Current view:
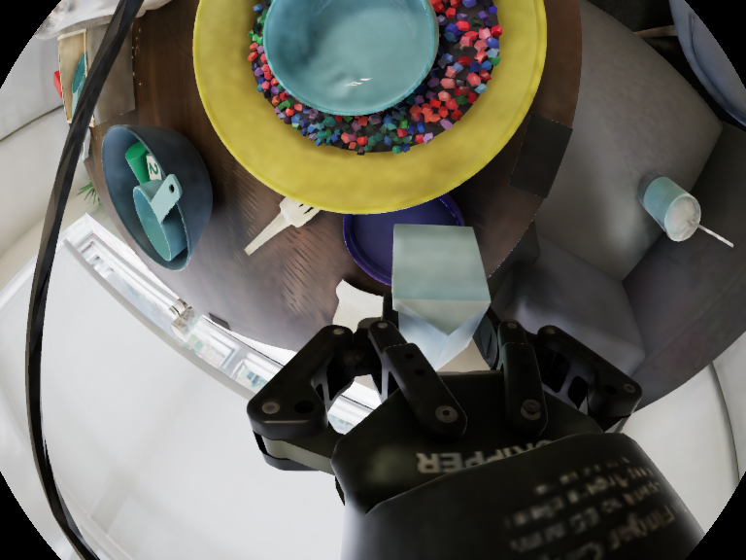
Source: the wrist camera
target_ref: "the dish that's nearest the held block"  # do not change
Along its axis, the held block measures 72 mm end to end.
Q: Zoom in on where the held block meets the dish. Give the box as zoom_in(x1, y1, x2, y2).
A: zoom_in(280, 80, 590, 390)
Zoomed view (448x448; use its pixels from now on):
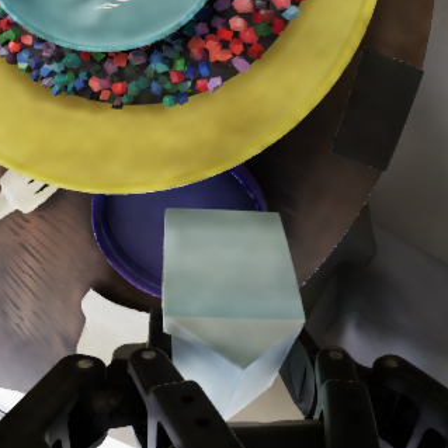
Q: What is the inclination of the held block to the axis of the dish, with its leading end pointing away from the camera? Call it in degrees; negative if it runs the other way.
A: -6
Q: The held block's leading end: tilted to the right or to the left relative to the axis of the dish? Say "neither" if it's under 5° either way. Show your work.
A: Leading end at [216, 250]
50 mm back along its center line: [222, 346]
If it were straight, that would be at [187, 327]
The difference has a component of 40.8 px to the right
At about 2.67 px/mm, that's 40.8 / 2.67 = 15.3 mm
Its back end leans asin(15.3 / 50) = 18° that way, so its leading end points to the left
So: left
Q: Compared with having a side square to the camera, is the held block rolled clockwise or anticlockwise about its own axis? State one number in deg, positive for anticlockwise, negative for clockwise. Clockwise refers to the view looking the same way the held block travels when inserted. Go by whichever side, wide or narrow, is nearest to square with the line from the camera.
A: -10
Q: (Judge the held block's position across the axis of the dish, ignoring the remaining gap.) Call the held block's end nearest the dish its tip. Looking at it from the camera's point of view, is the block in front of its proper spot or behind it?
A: front
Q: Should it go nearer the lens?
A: No
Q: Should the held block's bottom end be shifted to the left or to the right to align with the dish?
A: left
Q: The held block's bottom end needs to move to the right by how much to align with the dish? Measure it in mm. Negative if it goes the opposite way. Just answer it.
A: -21.4
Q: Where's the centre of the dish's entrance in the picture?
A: [174, 233]
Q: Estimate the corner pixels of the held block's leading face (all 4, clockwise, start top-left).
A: [164, 205], [279, 211], [257, 288], [162, 284]
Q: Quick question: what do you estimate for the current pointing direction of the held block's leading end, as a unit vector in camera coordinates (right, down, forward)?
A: [0.07, -0.78, 0.62]
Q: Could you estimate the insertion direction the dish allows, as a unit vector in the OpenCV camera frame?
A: [0.35, -0.63, 0.70]
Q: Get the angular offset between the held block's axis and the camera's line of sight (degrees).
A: 46°
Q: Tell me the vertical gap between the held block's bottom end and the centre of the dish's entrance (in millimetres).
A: 14.2 mm
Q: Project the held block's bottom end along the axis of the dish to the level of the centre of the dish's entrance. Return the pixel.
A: [222, 234]
